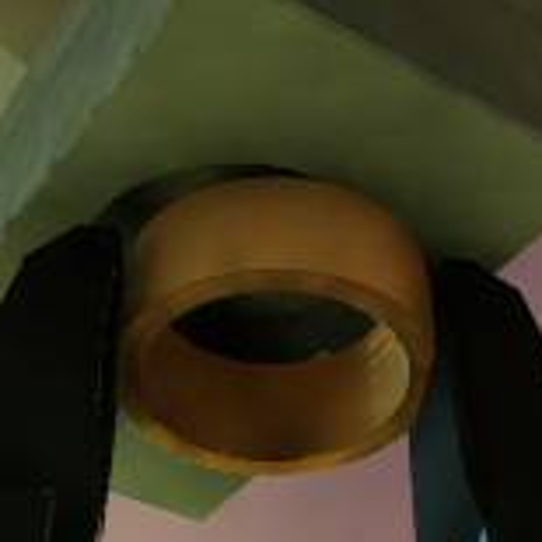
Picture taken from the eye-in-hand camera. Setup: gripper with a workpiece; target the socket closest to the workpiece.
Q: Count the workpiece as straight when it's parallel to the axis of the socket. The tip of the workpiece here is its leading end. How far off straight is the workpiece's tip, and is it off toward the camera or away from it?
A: 1.8°, away from the camera
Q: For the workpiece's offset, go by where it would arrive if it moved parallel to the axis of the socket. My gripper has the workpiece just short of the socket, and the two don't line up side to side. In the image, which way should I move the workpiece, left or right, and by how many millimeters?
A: Left, 5.1 mm
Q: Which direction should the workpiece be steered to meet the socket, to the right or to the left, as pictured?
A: It should be steered to the left.
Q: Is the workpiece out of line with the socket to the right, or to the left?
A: right
